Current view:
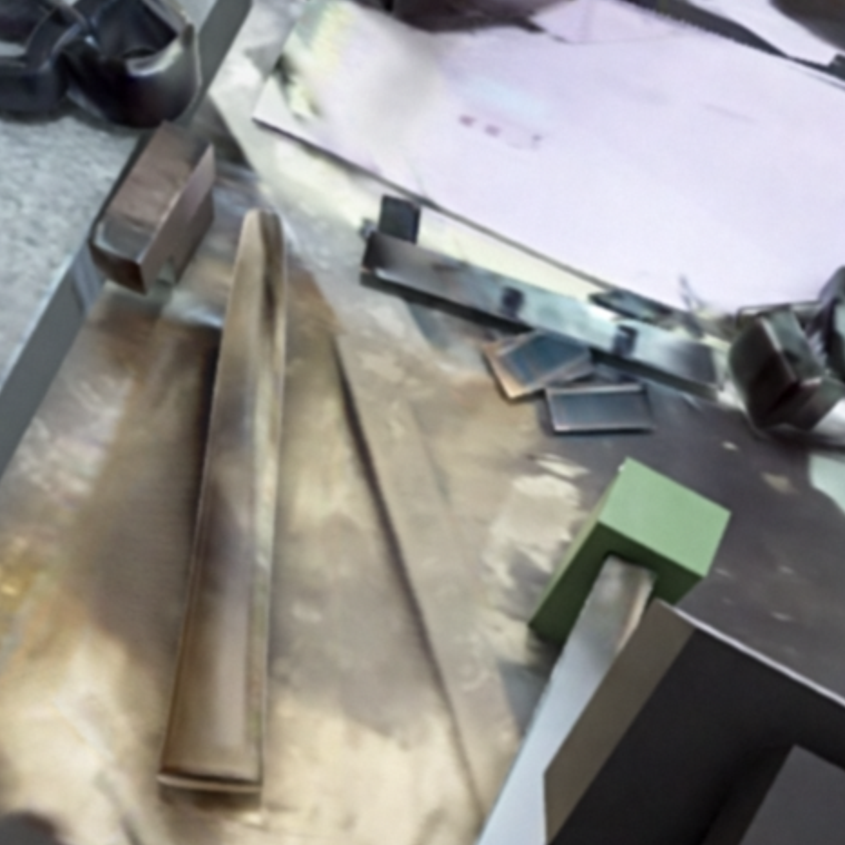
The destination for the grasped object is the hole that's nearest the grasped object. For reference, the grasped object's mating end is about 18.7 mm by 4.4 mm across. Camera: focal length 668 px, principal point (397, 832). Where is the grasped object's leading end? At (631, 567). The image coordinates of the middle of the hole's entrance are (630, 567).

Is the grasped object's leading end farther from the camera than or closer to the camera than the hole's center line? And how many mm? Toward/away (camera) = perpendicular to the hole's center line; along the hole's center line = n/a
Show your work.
Leading end at (631, 567), hole at (630, 567)
Gap along the axis ≈ 1.5 mm
Pushed straight in, it lands at (632, 564)
Its miss has a component of 3.4 px closer to the camera
Scale that way ≈ 2.06 px/mm
Offset = 3.4 / 2.06 = 1.7 mm
=> 1.7 mm closer
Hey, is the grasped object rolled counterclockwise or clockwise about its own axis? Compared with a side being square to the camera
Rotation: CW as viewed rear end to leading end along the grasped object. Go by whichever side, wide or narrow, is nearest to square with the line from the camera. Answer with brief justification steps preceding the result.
Across its leading end, its midline runs from (607, 557) to (654, 577)
Square to the camera, that would run from (606, 559) to (655, 576)
So it's rolled about 6° clockwise
=> Clockwise
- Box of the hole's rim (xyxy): [601, 548, 659, 585]
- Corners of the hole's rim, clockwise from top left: (609, 548), (659, 575), (651, 585), (601, 559)
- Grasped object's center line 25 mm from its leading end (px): (608, 619)
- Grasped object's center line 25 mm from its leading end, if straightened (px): (606, 623)
